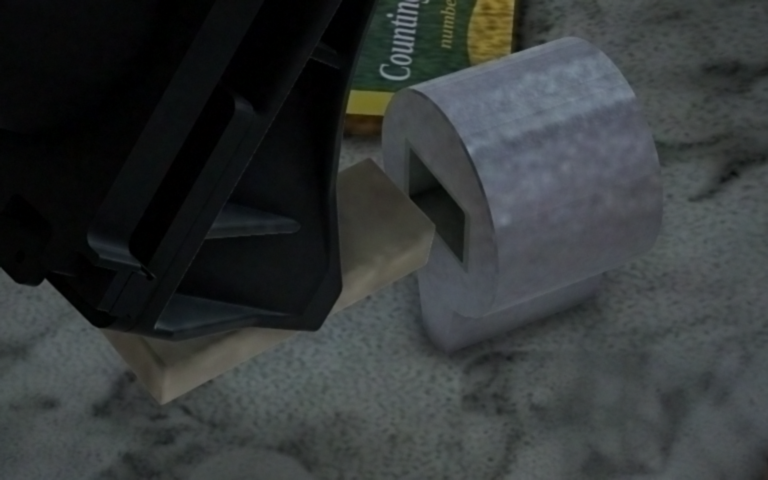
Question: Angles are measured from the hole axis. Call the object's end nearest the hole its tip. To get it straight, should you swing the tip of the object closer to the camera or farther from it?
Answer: closer
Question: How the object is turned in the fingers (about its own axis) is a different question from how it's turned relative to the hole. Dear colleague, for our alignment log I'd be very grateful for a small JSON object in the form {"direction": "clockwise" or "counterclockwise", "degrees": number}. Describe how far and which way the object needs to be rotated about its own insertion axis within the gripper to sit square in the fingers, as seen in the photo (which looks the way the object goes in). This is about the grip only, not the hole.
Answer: {"direction": "counterclockwise", "degrees": 12}
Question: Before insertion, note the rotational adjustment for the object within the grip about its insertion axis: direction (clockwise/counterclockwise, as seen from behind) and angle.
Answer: Counterclockwise, 12°
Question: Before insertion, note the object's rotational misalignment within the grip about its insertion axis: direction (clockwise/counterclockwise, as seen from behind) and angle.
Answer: Clockwise, 12°
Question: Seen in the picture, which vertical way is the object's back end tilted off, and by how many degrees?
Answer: Down, 7°
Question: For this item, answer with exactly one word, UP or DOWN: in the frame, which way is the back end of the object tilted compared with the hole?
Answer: DOWN
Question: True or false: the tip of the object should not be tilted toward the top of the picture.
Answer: True
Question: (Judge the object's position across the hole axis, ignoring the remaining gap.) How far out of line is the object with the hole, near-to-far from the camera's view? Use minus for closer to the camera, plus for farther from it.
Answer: -1.1 mm
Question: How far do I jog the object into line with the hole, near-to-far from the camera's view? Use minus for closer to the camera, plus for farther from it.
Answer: +1.1 mm
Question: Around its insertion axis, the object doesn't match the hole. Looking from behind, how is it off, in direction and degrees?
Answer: Clockwise by 11°
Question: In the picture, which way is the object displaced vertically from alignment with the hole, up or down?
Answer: Up
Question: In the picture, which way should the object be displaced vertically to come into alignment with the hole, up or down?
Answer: Down
